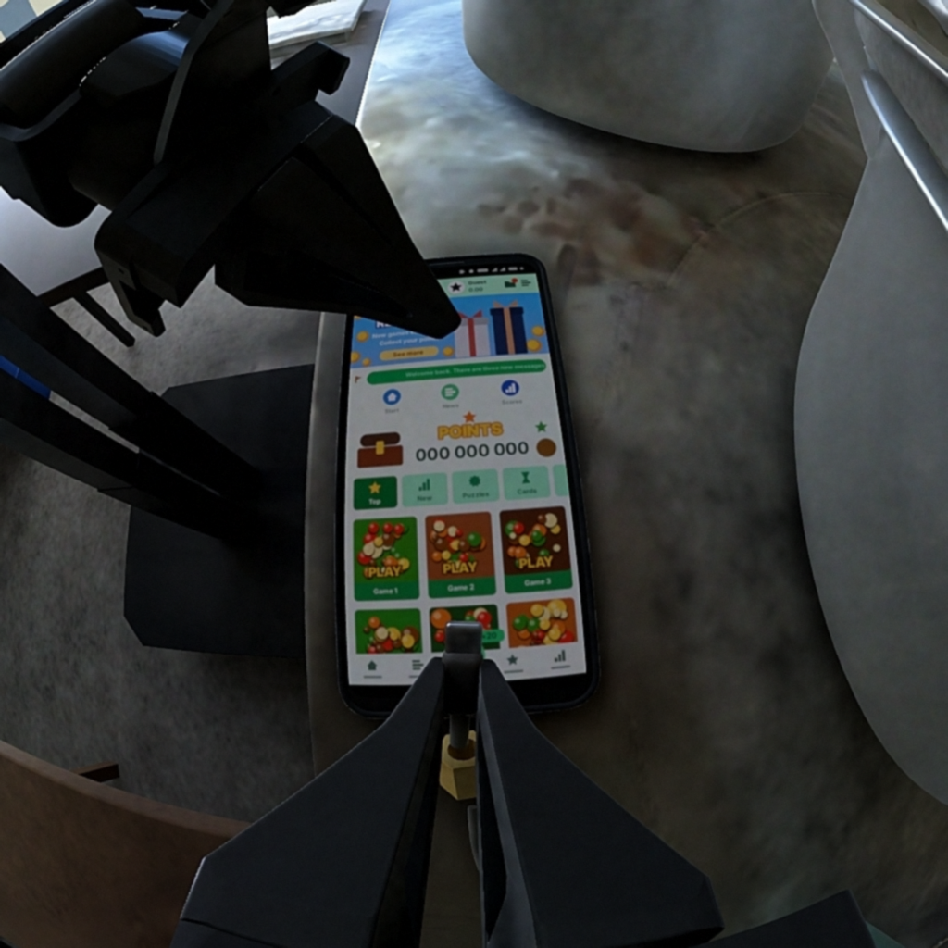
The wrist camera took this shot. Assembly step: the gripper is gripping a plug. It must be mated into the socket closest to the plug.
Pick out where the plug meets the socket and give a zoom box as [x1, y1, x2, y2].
[380, 640, 560, 820]
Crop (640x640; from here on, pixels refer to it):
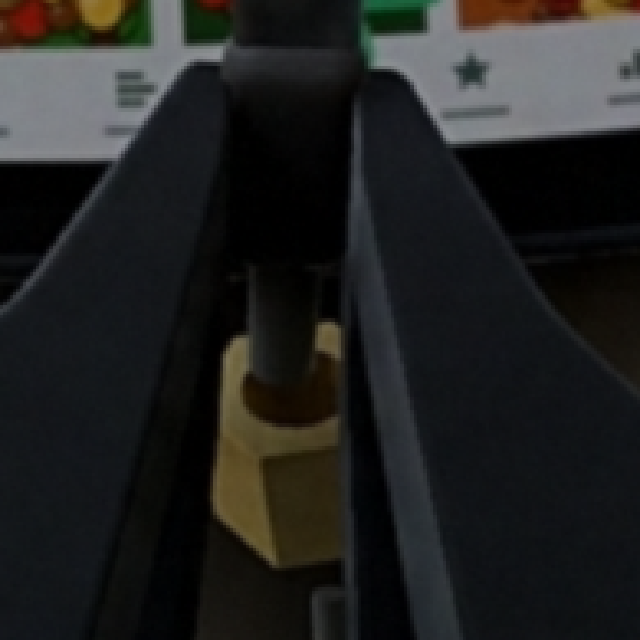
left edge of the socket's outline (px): (239,394)
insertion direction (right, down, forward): [0.08, 0.97, 0.23]
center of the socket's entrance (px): (297,387)
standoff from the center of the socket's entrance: 6 mm
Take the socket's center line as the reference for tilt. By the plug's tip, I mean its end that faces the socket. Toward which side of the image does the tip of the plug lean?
Left
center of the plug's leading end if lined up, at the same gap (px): (290,336)
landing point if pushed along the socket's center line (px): (288,414)
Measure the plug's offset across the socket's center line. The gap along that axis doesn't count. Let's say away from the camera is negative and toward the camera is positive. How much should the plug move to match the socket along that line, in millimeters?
-3 mm
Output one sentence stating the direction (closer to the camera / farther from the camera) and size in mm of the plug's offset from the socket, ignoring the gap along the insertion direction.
The plug is 3 mm closer to the camera.
